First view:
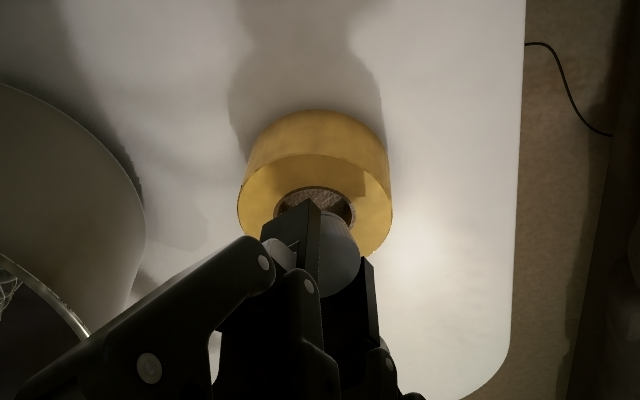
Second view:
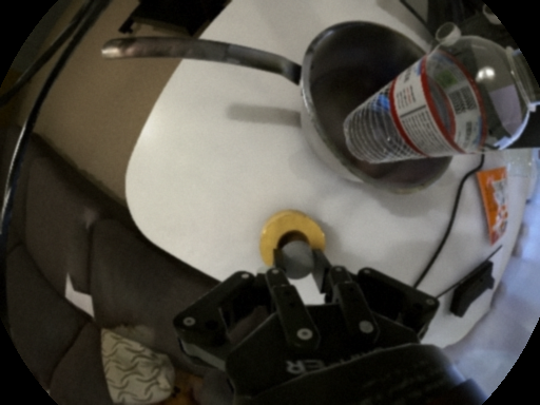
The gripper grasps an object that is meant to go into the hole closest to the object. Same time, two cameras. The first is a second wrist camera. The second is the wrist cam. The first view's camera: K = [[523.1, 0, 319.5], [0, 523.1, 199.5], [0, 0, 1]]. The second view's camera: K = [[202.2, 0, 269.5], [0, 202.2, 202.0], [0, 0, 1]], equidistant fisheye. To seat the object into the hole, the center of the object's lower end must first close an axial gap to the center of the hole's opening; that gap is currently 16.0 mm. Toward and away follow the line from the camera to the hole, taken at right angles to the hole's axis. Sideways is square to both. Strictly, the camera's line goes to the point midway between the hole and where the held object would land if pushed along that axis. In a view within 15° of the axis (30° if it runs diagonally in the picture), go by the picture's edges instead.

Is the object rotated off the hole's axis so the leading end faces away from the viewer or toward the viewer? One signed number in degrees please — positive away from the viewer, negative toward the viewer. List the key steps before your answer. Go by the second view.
If it were straight, the object would be seen about 23° from end-on
It's seen about 41° from end-on
Its back end leans 41 - 23 = 18° away from the viewer, so its leading end points toward the viewer
Final answer: -18
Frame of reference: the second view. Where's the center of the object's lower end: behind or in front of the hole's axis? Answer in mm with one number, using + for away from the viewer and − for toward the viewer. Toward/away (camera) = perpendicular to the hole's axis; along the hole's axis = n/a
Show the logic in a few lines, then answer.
The second view: leading end at (295, 254), hole at (293, 247)
The first view: leading end at (312, 243), hole at (314, 217)
Let g be the gap along the axis, d the offset away from the second view's camera, and s the offset to the right in the second view
s ≈ 0.1 mm
In the second view it looks 6.6 mm out along the axis: 0.36 g + 0.93 d = 6.6
In the first view it looks 9.8 mm out along the axis: 0.66 g - 0.68 d - 0.33 s = 9.8
Solving: g = 15.9 mm, d = 1.0 mm
Final answer: 1.0
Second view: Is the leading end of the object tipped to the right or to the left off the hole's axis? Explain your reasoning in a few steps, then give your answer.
Leading end at (295, 254)
10 mm back along its center line: (297, 262)
If it were straight, that would be at (297, 258)
The difference has a component of 1.5 px to the left
At about 1.23 px/mm, that's 1.5 / 1.23 = 1.2 mm
Its back end leans asin(1.2 / 10) = 7° that way, so its leading end points to the right
Final answer: right
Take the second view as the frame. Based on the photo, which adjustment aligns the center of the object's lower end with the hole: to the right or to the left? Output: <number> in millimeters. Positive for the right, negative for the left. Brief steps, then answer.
Leading end at (295, 254), hole at (293, 247)
Gap along the axis ≈ 16.0 mm
Pushed straight in, it lands at (293, 248)
Its miss has a component of 0.1 px to the right
Scale that way ≈ 1.07 px/mm
Offset = 0.1 / 1.07 = 0.1 mm
Final answer: -0.1
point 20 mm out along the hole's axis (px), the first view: (310, 253)
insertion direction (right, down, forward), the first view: [0.06, -0.63, 0.77]
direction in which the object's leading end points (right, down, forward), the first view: [-0.20, -0.45, 0.87]
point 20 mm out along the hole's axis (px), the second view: (296, 255)
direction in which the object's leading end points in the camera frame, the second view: [-0.01, -0.44, 0.90]
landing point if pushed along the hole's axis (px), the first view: (315, 215)
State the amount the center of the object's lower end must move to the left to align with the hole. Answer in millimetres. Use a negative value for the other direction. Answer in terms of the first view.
0.4
